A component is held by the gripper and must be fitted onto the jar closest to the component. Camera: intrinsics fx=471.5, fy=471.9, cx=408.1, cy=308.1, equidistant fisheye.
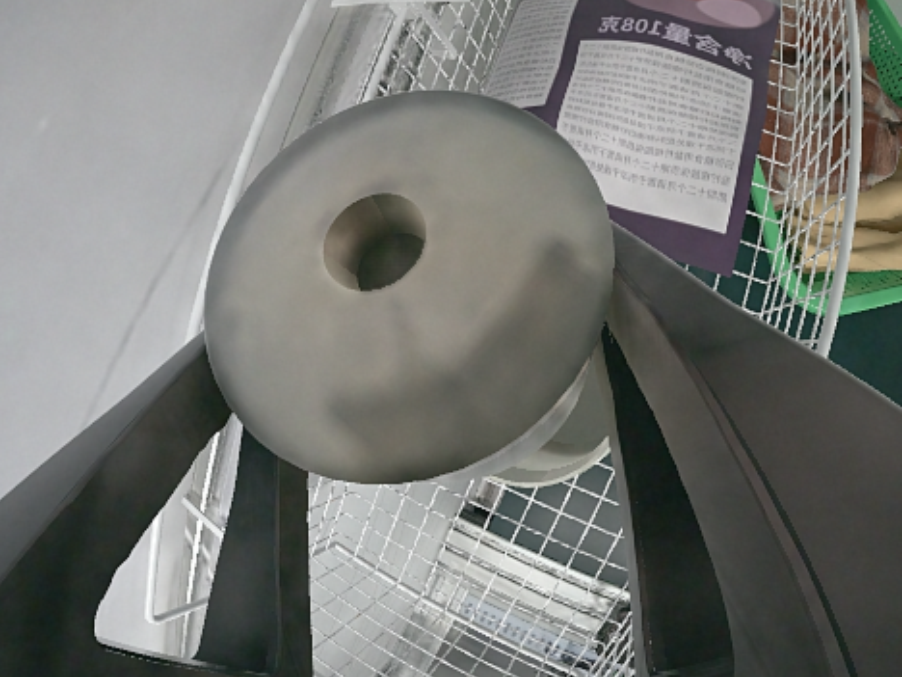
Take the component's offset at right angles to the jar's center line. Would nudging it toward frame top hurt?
Yes
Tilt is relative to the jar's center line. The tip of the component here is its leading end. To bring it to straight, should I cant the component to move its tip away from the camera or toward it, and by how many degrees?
Tip toward the camera, 11°
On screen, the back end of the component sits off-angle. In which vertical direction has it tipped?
Up
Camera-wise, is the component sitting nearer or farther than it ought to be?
farther
